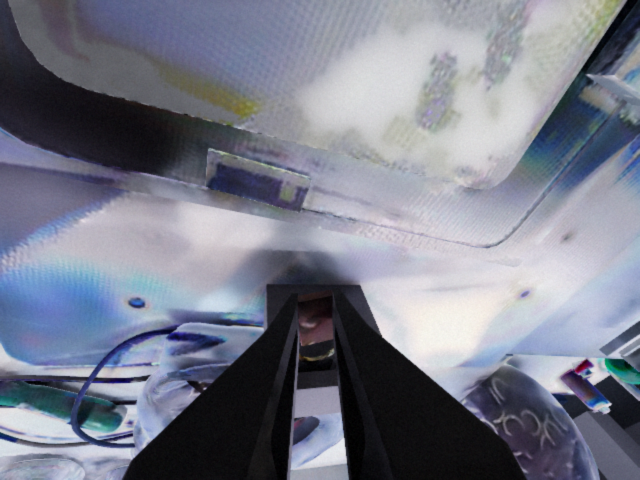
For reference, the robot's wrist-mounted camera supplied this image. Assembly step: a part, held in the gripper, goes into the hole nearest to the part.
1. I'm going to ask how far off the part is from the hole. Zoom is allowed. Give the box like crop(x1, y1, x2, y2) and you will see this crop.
crop(240, 280, 370, 410)
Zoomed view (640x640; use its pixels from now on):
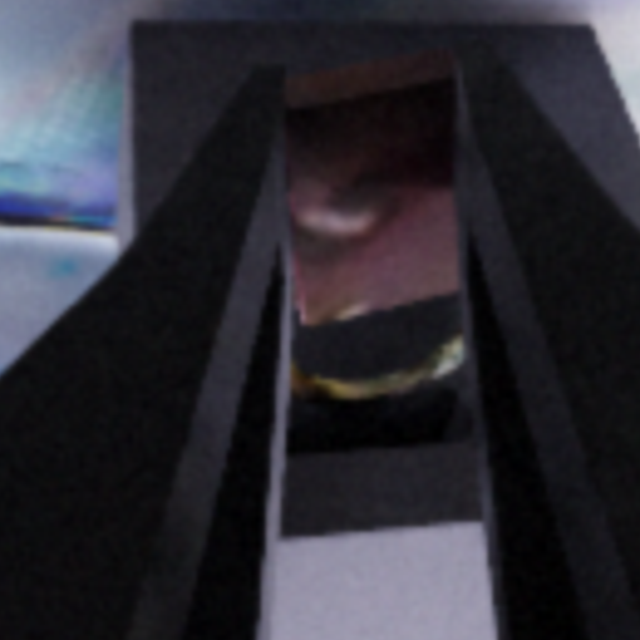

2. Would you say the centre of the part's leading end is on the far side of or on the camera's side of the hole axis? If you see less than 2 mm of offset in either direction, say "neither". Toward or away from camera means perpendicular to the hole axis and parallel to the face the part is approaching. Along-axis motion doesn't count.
Far side

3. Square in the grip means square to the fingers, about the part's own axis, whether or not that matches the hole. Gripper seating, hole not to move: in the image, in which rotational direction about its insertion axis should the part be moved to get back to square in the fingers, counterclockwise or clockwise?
Clockwise

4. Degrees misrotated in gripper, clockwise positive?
-13°

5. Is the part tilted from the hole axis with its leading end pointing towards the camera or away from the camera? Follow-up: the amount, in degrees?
3 deg away

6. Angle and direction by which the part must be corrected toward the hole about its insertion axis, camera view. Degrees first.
4° clockwise

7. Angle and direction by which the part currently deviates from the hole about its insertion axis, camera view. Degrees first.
4° counterclockwise

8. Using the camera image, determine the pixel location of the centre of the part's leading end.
x=383, y=396

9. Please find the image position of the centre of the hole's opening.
x=341, y=422

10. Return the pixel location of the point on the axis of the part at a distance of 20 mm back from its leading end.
x=378, y=276

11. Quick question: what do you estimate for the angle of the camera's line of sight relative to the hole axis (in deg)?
32

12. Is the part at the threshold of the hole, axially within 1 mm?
Yes

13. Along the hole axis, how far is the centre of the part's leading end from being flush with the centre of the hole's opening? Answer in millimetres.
0.7 mm

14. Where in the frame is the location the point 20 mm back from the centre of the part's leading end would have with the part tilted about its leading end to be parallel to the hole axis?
x=418, y=276

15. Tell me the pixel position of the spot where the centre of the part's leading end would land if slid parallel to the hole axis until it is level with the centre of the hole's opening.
x=381, y=400

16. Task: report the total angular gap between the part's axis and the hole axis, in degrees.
11
